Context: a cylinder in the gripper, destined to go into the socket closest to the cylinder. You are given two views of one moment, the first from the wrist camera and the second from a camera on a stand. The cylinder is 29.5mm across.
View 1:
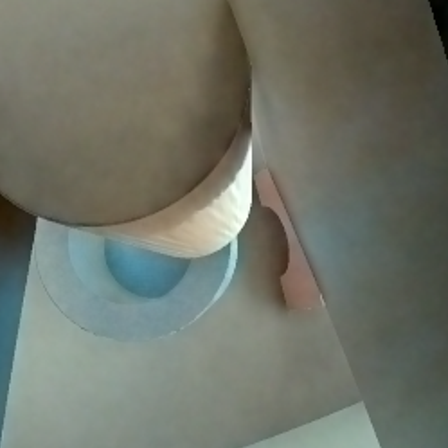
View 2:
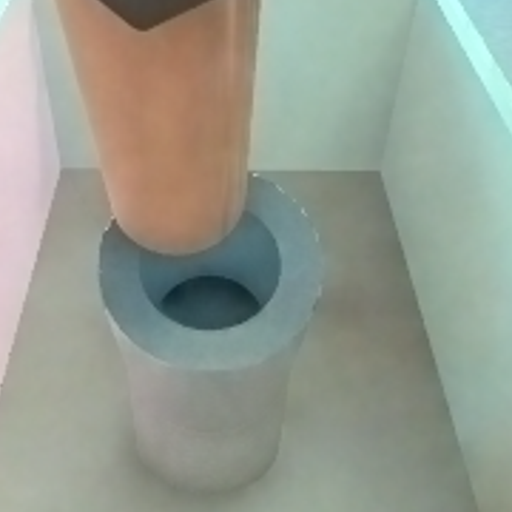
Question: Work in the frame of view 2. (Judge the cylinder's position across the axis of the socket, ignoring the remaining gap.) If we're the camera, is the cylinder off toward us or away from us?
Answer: away from us
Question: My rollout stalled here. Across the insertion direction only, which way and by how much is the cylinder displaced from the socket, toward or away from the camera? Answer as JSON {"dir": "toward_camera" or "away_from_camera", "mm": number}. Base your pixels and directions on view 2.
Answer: {"dir": "away_from_camera", "mm": 16.4}
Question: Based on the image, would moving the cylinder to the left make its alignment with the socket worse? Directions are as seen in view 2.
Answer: Yes
